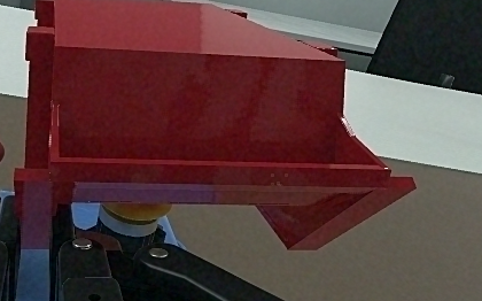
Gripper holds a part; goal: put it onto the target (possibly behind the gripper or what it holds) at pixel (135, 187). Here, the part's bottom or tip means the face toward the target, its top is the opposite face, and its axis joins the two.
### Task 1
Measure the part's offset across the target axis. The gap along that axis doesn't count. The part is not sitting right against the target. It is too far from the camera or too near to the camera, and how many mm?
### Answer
Too far from the camera, by 2.2 mm.

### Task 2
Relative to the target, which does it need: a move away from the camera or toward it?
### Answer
toward

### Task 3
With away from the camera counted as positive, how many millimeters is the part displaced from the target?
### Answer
2.2 mm

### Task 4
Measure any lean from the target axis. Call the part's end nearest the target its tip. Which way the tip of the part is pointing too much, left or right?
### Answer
It points too much to the right.

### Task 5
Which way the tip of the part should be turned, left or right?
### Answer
It should be turned to the left.
